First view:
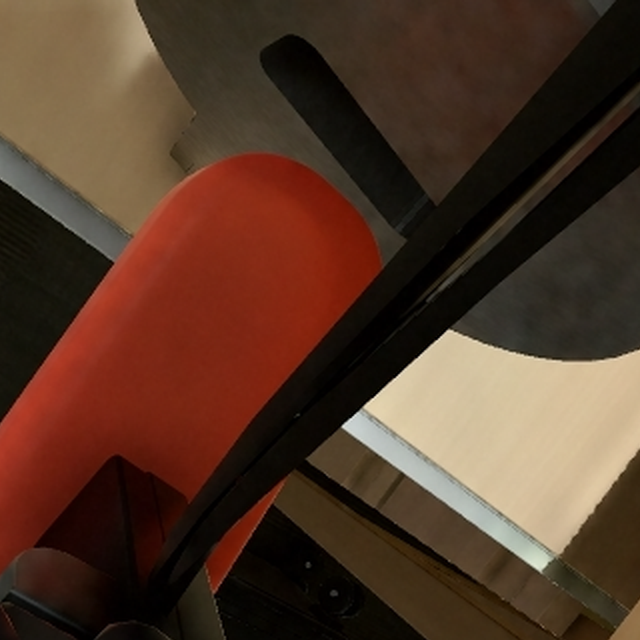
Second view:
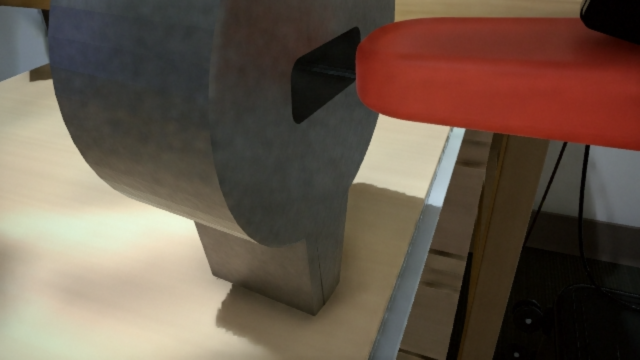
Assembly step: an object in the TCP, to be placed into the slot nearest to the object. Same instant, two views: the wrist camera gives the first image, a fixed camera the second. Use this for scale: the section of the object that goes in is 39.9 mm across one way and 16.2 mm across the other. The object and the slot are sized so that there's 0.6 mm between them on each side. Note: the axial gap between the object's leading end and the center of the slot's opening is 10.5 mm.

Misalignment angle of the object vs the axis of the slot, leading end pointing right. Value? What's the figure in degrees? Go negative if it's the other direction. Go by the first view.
-7

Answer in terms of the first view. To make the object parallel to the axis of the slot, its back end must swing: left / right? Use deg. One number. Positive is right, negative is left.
-7

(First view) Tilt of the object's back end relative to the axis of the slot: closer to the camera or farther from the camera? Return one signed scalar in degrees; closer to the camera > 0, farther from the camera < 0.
1

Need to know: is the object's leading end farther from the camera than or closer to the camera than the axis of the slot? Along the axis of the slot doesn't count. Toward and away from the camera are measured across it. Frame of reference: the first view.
closer

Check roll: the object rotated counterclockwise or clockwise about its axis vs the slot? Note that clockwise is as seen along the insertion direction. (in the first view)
counterclockwise

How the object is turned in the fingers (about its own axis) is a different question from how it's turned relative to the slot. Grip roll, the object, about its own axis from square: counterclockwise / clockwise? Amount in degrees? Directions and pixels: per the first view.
counterclockwise, 1°

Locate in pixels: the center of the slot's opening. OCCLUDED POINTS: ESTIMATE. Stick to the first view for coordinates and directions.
[359, 150]

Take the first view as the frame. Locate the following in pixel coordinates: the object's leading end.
[320, 192]

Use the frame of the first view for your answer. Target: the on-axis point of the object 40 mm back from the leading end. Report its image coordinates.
[171, 416]

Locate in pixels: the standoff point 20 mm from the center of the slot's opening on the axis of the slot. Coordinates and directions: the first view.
[274, 251]

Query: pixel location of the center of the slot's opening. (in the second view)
[329, 71]

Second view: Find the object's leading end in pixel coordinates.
[362, 61]

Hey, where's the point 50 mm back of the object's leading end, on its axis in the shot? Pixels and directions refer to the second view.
[577, 74]

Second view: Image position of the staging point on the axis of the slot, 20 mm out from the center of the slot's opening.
[398, 83]

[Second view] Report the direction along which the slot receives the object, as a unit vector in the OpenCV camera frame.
[-0.88, -0.24, 0.40]

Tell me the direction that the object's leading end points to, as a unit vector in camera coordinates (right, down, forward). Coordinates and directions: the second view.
[-0.93, -0.14, 0.35]

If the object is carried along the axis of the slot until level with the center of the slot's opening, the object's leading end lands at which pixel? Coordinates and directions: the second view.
[326, 56]

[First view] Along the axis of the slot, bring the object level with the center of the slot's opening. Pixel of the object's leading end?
[367, 136]

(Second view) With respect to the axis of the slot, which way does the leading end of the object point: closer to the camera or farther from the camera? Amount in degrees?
closer, 5°

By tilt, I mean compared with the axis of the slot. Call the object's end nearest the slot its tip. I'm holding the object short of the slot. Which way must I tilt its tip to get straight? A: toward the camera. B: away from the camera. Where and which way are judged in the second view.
B
